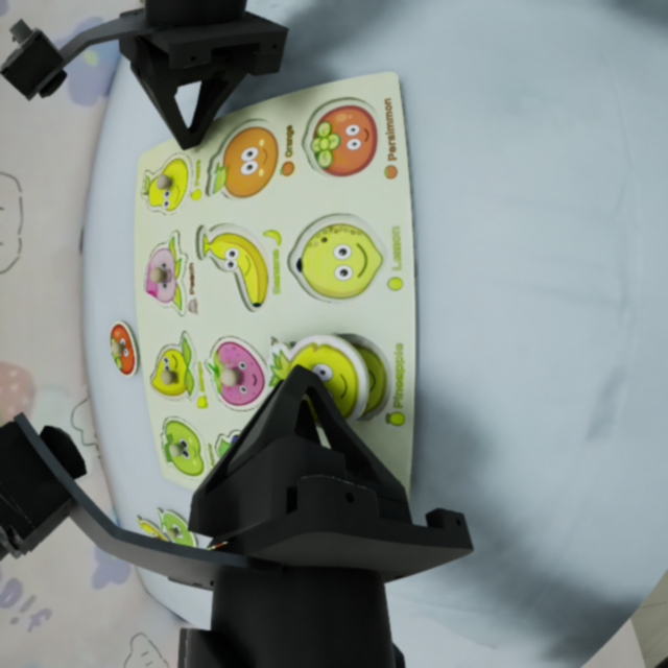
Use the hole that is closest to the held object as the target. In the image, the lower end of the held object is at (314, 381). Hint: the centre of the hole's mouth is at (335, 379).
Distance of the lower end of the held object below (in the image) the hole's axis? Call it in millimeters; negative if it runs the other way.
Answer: -2
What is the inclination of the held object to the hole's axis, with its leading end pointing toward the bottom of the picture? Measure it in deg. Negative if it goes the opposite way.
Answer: 2
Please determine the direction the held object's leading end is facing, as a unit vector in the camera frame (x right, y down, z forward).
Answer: [0.49, -0.10, 0.87]
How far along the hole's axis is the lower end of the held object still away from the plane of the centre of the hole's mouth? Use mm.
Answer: 13 mm
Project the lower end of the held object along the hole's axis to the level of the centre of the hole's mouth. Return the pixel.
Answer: (323, 375)
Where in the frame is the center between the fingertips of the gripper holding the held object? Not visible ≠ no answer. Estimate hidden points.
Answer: (298, 378)
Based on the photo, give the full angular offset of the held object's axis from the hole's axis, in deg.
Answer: 8 degrees
